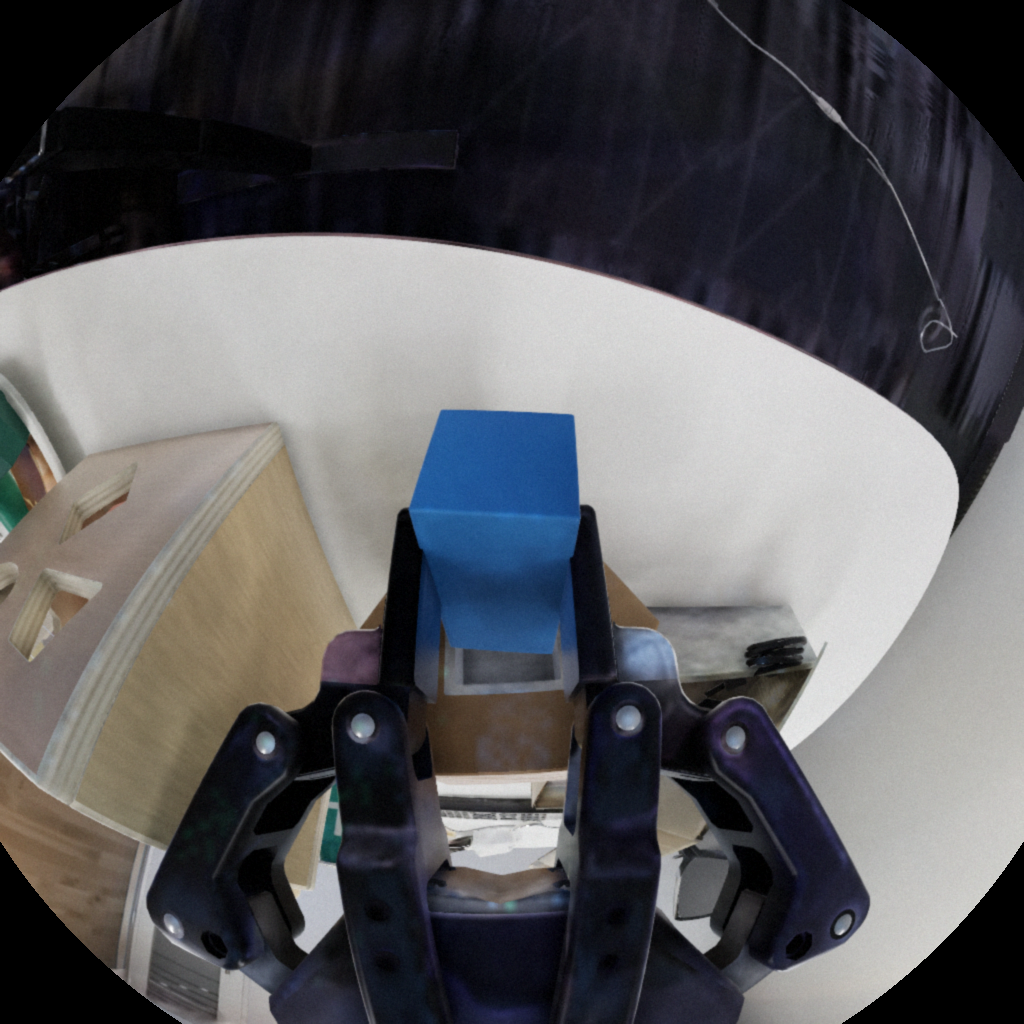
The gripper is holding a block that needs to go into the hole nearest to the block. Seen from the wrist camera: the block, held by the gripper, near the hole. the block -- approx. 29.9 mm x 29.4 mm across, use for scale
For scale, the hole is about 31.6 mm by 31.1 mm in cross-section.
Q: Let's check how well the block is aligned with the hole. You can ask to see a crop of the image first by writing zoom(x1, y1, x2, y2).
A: zoom(250, 370, 670, 790)
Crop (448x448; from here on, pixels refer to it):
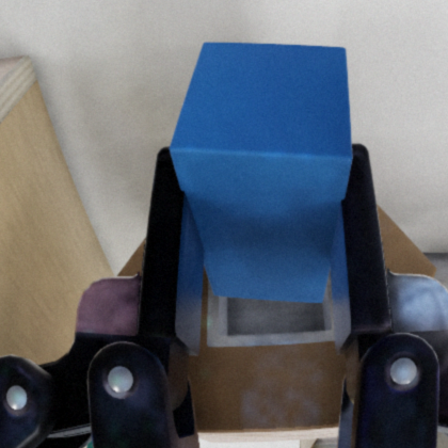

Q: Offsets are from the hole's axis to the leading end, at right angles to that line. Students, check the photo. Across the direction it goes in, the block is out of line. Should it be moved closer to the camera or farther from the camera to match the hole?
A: Closer

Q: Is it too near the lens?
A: No

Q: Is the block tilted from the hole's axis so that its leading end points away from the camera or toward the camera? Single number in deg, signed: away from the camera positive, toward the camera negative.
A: 0

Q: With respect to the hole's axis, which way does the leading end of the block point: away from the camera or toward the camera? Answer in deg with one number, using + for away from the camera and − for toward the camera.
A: 0

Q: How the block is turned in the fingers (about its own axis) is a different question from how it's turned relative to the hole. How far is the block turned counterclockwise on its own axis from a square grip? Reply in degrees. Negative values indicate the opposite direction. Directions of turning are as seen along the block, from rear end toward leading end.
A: -5

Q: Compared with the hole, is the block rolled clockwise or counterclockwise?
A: Clockwise

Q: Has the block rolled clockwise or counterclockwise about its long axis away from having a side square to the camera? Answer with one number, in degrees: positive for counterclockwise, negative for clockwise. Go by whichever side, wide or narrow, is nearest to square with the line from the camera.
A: -6

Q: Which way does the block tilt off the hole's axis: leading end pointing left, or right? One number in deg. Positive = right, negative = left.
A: -1

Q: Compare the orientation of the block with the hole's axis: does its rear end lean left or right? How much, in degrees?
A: Right, 1°
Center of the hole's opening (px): (272,282)
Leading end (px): (272,252)
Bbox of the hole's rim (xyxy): [218, 232, 332, 335]
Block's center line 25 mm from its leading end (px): (270,202)
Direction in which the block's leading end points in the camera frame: [0.00, 0.66, 0.75]
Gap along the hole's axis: 7 mm
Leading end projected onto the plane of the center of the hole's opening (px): (272,262)
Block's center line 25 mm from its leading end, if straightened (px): (268,203)
